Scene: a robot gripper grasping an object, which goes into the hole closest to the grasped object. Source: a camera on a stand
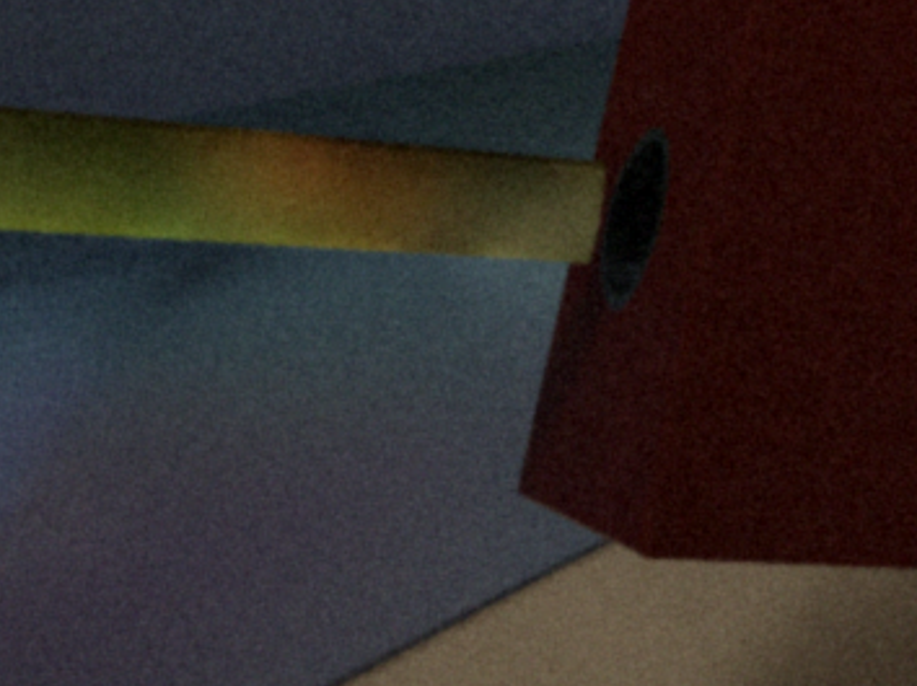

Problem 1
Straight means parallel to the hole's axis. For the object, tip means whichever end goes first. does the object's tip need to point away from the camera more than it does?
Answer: yes
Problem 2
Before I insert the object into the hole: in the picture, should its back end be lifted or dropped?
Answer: Lifted
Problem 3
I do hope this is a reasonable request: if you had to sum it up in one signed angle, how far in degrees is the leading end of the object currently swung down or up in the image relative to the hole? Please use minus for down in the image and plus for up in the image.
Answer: +4.9°
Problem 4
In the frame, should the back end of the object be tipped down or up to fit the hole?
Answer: up
